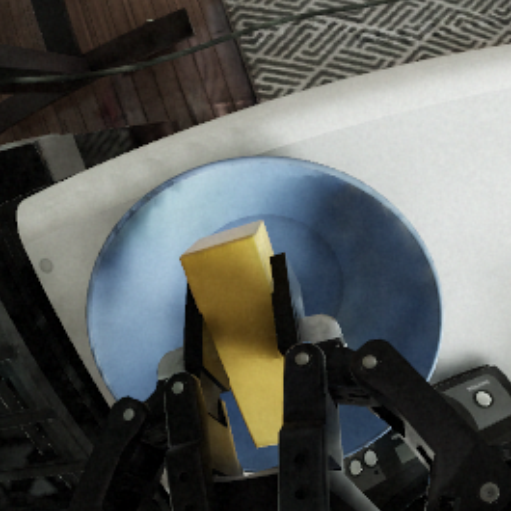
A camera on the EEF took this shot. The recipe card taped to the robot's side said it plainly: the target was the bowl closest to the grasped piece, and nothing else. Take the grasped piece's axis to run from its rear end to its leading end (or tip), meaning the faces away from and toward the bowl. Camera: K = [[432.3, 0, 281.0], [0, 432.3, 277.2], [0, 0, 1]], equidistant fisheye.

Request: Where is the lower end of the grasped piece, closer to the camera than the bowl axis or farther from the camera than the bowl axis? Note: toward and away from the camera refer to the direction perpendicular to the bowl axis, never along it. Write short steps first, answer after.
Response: Leading end at (261, 323), bowl at (264, 347)
Gap along the axis ≈ 12.5 mm
Pushed straight in, it lands at (262, 310)
Its miss has a component of 37.6 px closer to the camera
Scale that way ≈ 1.97 px/mm
Offset = 37.6 / 1.97 = 19.1 mm
So: Closer
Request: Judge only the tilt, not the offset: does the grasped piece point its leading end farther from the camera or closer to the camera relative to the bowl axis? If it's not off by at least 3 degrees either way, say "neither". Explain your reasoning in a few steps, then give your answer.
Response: Leading end at (261, 323)
20 mm back along its center line: (256, 345)
If it were straight, that would be at (260, 349)
The difference has a component of 3.6 px closer to the camera
At about 2.33 px/mm, that's 3.6 / 2.33 = 1.5 mm
Its rear end leans asin(1.5 / 20) = 4° that way, so its leading end points farther from the camera
So: Farther
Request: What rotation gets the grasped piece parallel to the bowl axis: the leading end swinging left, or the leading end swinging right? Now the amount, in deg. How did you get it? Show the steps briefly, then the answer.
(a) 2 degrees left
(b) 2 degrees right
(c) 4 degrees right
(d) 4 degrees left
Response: Leading end at (261, 323)
20 mm back along its center line: (256, 345)
If it were straight, that would be at (260, 349)
The difference has a component of 3.9 px left
At about 2.74 px/mm, that's 3.9 / 2.74 = 1.4 mm
Its rear end leans asin(1.4 / 20) = 4° that way, so its leading end points right
So: d
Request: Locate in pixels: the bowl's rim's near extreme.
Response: (271, 162)
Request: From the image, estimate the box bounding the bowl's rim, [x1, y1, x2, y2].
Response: [90, 163, 439, 470]
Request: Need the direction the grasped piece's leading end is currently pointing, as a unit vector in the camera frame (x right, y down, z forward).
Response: [0.05, -0.30, 0.95]
